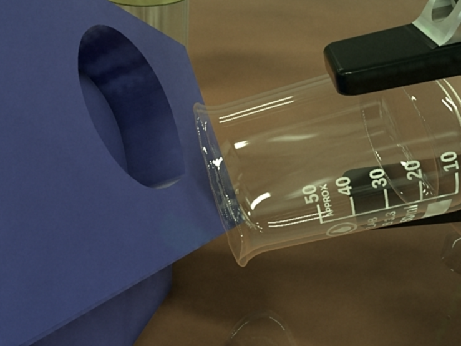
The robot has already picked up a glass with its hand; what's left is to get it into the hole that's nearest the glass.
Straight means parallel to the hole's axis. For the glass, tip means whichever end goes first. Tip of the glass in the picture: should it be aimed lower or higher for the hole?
lower
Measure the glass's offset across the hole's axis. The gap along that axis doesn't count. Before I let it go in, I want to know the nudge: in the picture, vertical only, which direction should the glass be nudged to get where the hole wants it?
Up
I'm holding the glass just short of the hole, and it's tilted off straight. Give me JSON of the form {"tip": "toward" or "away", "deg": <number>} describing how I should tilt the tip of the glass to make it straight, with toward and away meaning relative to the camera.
{"tip": "away", "deg": 15}
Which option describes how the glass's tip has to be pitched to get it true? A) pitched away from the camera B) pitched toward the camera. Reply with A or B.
A
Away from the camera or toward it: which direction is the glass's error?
Away from the camera.
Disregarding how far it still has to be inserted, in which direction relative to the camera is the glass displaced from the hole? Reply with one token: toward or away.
away
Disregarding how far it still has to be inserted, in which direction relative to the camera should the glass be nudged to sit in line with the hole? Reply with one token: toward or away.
toward
